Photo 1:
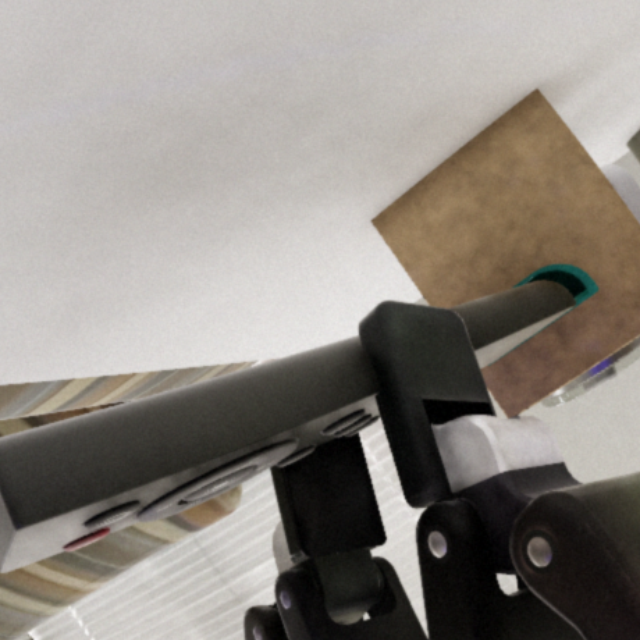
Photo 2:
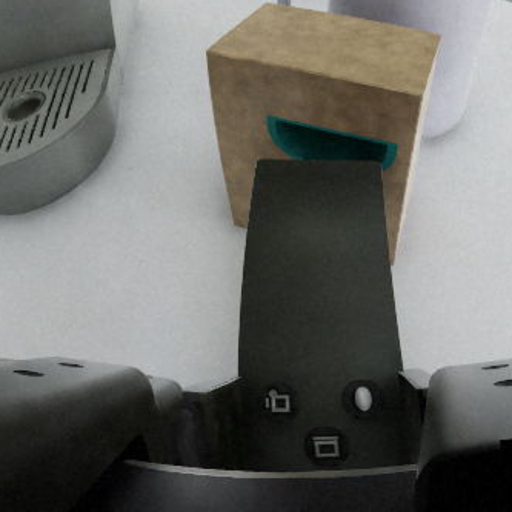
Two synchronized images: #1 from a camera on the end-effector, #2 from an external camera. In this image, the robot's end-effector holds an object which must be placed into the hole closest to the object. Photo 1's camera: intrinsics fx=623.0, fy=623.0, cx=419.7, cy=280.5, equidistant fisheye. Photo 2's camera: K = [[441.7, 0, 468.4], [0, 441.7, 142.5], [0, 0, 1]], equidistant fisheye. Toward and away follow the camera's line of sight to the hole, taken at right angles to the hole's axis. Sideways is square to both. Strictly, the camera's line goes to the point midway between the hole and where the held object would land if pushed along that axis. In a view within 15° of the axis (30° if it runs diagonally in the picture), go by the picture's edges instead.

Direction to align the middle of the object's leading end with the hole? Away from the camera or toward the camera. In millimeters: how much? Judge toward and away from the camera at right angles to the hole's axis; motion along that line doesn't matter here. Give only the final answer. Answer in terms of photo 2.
away, 0.7 mm

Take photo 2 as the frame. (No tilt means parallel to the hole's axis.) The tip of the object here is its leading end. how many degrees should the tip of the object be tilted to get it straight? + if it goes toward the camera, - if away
-3°

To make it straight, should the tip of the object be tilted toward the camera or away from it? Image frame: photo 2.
The tip should be tilted 3° away from the camera.

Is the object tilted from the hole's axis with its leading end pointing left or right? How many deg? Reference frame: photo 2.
left, 18°

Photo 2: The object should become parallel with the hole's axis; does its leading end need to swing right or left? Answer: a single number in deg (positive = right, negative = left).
18
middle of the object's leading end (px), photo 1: (520, 316)
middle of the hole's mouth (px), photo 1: (528, 308)
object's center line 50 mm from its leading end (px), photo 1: (421, 356)
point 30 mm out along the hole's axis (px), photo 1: (510, 323)
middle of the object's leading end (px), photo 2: (319, 173)
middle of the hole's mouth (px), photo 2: (329, 149)
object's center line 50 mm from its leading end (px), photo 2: (319, 330)
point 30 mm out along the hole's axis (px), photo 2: (298, 214)
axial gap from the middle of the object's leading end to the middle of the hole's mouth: 12.6 mm
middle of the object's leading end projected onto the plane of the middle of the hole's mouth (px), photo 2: (331, 148)
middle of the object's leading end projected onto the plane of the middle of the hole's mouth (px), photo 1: (527, 310)
